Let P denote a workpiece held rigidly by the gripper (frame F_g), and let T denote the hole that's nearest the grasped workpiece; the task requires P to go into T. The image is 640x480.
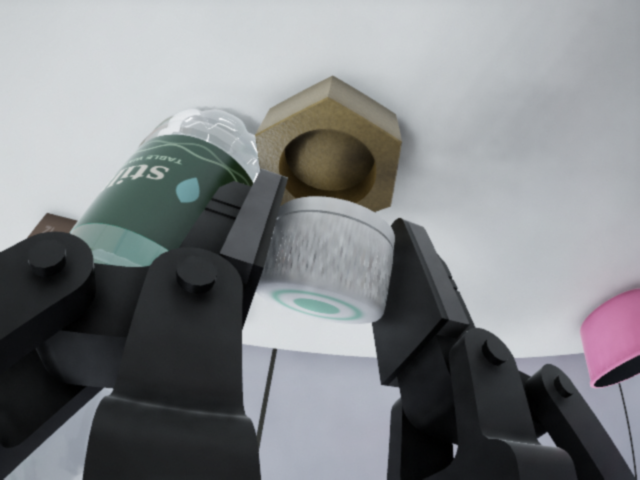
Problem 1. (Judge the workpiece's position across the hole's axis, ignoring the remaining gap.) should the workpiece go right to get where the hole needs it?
no
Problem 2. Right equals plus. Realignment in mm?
-4.2 mm
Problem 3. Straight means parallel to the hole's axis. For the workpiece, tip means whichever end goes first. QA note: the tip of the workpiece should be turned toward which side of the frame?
Left
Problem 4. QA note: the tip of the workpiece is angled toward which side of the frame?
Right
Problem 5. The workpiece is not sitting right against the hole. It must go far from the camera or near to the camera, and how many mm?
Far from the camera, by 9.2 mm.
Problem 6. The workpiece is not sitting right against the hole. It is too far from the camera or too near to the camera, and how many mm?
Too near to the camera, by 9.2 mm.
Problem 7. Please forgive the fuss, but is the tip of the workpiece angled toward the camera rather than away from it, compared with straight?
Yes
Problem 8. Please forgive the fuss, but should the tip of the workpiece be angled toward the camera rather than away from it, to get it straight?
No
